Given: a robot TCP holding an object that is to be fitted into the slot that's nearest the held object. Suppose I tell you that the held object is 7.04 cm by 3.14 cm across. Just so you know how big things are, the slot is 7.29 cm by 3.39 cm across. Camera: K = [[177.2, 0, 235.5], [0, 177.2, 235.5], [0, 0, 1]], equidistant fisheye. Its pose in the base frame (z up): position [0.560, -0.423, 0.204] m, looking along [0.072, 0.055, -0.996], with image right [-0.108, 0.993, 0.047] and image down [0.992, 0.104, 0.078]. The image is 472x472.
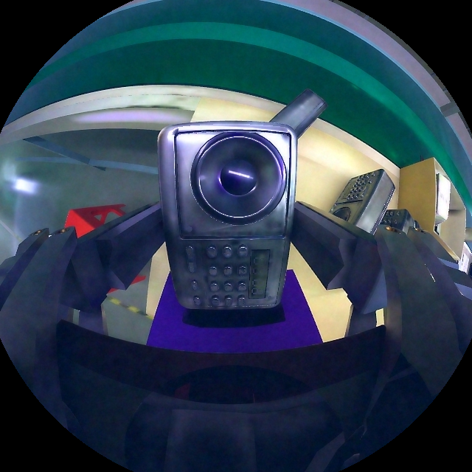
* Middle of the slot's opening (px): (233, 308)
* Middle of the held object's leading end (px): (228, 297)
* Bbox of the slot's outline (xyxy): [180, 289, 287, 326]
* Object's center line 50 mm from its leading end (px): (227, 232)
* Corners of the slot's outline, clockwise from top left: (187, 290), (277, 289), (287, 323), (180, 326)
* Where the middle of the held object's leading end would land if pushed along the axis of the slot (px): (229, 302)
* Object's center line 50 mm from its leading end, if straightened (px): (228, 237)
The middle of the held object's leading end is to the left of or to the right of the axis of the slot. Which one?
Left
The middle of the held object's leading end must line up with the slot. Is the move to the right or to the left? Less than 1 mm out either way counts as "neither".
Right
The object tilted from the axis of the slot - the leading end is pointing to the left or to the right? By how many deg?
Right, 1°
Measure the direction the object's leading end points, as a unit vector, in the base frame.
[0.95, 0.11, -0.29]
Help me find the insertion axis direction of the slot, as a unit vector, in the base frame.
[0.90, 0.10, -0.43]
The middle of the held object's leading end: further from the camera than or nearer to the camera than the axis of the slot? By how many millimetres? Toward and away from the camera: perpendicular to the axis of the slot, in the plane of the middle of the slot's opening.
Further, 5.0 mm
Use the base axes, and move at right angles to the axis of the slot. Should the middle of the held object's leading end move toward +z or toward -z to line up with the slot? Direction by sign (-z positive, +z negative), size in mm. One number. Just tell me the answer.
-4.6
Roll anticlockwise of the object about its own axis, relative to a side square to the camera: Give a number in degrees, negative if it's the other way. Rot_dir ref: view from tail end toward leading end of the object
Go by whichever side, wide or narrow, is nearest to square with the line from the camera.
-1
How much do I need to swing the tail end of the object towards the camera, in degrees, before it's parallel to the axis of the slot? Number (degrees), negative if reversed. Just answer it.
8
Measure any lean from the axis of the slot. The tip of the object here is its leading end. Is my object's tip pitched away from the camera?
No.
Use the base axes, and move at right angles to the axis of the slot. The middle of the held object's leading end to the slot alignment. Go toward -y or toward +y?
+y
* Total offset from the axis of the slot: 6.0 mm
